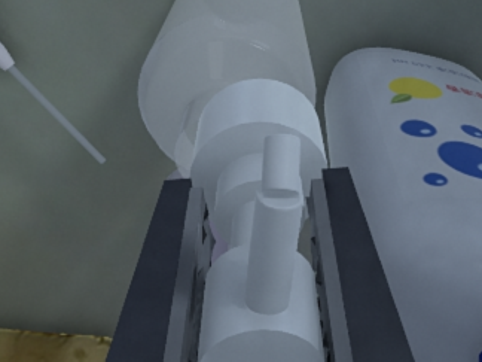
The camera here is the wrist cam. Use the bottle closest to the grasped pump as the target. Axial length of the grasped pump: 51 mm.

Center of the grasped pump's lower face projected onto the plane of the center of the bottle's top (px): (259, 97)
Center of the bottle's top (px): (224, 122)

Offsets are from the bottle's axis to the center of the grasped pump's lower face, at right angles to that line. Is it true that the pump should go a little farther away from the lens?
Yes

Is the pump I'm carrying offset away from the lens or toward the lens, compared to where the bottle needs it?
It's offset toward the lens.

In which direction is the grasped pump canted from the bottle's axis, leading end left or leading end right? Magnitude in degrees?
1 degree left

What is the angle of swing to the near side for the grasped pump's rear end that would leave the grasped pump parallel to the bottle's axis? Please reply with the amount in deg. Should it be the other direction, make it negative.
1

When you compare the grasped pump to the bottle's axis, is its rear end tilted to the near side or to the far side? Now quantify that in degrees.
1 degree to the far side
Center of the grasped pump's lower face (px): (259, 131)
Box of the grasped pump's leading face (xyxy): [197, 76, 319, 182]
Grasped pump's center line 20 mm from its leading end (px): (260, 195)
